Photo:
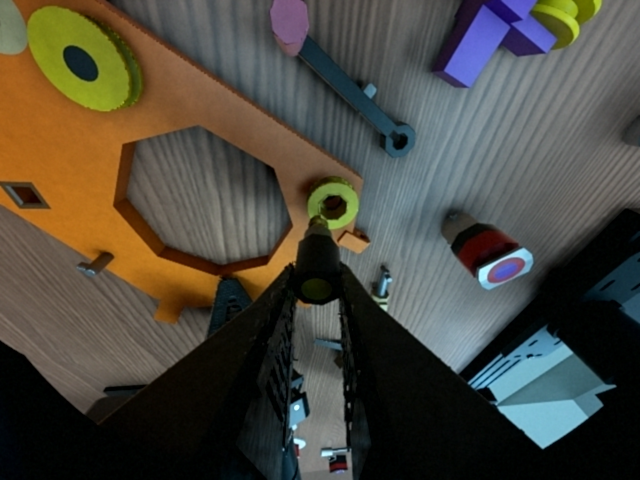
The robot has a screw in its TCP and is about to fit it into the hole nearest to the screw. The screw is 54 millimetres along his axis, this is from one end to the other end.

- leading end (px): (318, 222)
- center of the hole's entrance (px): (333, 207)
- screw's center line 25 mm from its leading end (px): (317, 247)
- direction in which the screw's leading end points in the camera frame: [0.01, -0.58, 0.81]
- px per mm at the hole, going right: 1.5
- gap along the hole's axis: 0.012 m
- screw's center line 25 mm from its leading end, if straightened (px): (322, 247)

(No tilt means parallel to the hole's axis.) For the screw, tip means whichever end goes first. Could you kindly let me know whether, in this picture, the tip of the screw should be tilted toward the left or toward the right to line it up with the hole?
The tip should be tilted toward the left.
